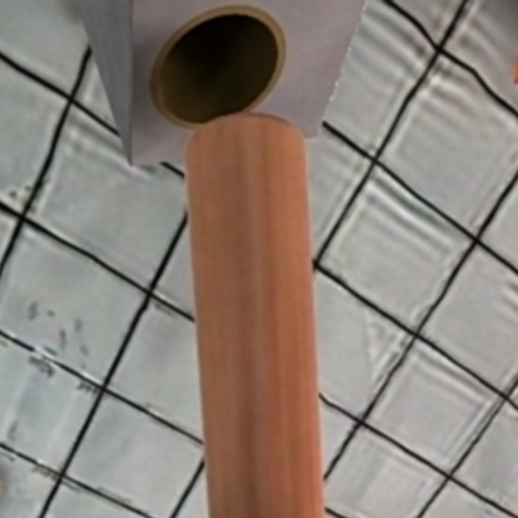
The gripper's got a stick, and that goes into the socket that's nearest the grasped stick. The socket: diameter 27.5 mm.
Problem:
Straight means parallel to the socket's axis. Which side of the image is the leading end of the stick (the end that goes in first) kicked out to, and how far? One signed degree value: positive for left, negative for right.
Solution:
-15°
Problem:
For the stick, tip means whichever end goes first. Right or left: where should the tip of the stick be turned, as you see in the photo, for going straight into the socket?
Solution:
left
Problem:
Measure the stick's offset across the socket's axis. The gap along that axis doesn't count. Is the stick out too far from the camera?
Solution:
No
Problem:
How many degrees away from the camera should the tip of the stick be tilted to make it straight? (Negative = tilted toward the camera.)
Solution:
5°
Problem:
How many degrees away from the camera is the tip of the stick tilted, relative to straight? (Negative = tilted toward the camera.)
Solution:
-5°
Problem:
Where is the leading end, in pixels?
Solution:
(244, 147)
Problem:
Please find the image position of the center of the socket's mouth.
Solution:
(218, 73)
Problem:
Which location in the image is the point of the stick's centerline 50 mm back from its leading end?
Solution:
(258, 387)
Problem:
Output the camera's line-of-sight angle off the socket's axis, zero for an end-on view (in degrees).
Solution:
51°
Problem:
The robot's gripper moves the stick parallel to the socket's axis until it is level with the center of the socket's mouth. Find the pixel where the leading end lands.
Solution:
(215, 59)
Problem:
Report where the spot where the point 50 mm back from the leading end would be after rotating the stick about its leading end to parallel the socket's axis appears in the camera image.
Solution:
(317, 367)
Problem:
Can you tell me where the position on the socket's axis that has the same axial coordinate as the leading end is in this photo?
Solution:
(246, 159)
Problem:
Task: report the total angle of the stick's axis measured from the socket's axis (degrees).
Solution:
16°
